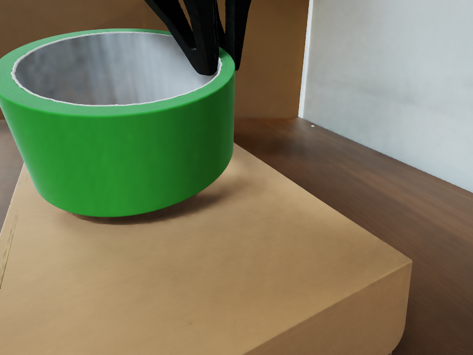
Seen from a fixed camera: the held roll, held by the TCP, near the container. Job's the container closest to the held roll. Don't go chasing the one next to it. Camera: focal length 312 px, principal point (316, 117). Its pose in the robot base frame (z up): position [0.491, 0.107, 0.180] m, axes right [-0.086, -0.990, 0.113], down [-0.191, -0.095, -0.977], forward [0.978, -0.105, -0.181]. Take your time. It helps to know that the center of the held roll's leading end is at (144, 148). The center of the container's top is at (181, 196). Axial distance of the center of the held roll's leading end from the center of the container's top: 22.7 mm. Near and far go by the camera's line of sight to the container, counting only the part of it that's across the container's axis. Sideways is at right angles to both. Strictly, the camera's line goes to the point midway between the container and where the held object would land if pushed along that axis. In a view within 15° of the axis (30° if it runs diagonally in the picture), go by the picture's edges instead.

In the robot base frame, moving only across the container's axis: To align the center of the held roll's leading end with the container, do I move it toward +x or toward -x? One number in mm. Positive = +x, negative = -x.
-5.7
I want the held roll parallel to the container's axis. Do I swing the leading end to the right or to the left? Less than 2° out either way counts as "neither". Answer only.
left
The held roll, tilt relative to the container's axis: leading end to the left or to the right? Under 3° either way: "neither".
right
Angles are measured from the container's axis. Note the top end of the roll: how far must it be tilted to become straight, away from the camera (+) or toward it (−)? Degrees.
20°
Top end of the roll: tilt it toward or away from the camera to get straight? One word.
away
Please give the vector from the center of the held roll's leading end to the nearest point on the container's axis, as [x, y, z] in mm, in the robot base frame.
[-5.7, -21.6, 0.0]
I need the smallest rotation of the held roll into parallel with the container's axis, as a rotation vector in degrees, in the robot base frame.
[-1, 21, 0]
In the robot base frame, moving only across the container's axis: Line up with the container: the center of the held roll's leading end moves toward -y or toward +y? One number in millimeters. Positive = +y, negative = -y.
-21.6
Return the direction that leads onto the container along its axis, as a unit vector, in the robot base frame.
[0.00, 0.00, -1.00]
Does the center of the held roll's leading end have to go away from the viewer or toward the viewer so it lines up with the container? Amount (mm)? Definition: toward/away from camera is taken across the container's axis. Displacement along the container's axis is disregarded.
12.9 mm toward
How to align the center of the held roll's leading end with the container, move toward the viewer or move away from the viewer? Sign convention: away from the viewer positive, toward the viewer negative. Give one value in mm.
-12.9
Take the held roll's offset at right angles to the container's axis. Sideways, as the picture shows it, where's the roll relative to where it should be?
Too far left
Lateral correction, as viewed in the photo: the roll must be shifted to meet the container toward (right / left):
Right
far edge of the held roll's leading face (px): (145, 104)
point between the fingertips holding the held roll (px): (219, 79)
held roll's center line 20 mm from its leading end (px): (138, 116)
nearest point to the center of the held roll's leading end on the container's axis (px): (183, 155)
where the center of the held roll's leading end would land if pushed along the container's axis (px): (143, 188)
